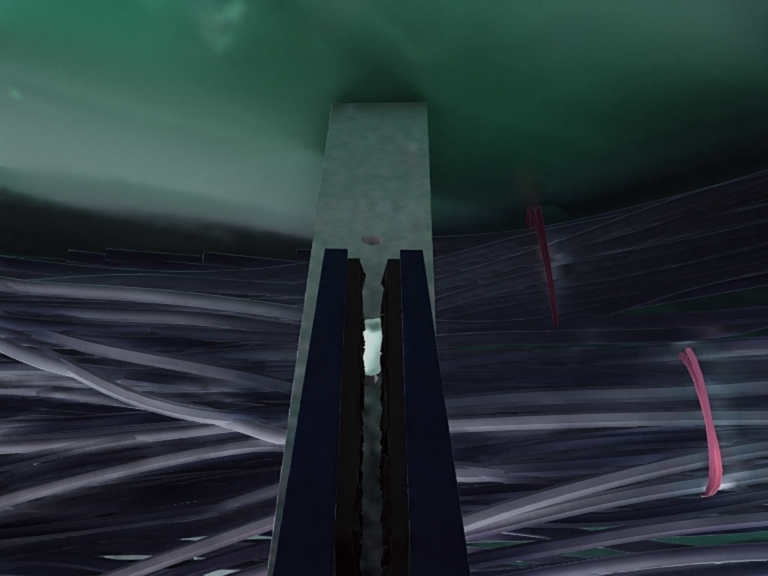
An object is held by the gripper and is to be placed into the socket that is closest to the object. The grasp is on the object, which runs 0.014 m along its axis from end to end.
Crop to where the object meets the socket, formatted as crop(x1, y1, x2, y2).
crop(320, 300, 420, 400)
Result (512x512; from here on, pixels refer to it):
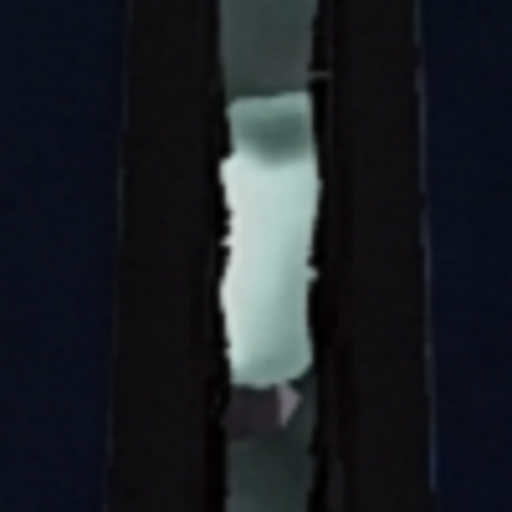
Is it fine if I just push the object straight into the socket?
No. Swing the object's tail end 4° to the left, pivoting on its leading end. Move the object 1.1 mm to the left. Then push it straight in.
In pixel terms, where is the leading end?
x=260, y=386
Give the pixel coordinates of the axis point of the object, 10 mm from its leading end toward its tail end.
x=267, y=194
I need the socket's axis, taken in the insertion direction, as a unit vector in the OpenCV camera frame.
[0.03, 0.73, 0.68]
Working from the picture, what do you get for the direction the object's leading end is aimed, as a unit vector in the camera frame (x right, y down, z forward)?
[-0.04, 0.73, 0.68]
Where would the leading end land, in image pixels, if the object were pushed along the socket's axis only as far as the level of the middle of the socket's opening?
x=261, y=411
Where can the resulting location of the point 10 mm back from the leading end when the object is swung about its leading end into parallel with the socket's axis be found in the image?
x=249, y=194
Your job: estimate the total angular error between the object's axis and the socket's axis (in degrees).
4°
